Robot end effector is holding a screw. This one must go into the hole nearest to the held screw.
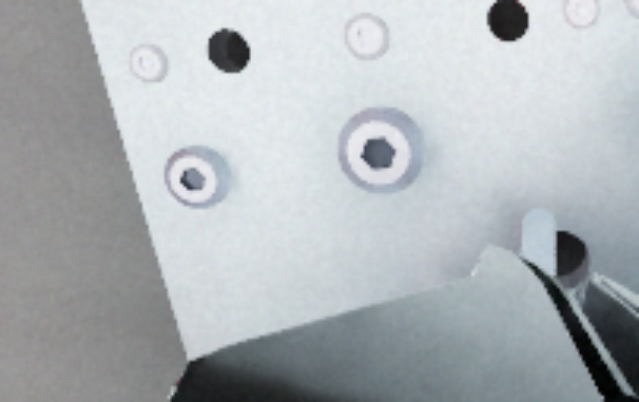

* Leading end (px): (539, 220)
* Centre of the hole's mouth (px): (559, 261)
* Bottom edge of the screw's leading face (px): (539, 234)
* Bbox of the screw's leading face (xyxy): [523, 206, 555, 234]
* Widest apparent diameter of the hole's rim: 63 px
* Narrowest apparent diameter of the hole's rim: 61 px
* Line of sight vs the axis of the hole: 15°
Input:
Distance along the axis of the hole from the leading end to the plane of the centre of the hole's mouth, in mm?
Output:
Can't tell exactly when looking along the axis: roughly 0 to 12 mm. A side view would help.
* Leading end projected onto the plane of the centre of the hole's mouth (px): (538, 215)
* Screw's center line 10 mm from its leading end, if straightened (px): (540, 234)
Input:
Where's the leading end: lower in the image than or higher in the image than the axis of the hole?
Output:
Higher
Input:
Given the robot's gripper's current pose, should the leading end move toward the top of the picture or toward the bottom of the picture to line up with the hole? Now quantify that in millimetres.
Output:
Down, 7.4 mm
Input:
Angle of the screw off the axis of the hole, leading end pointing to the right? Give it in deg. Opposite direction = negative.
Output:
+2
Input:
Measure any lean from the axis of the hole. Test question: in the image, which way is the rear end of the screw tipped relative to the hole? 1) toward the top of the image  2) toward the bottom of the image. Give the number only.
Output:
2
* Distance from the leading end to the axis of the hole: 8.0 mm
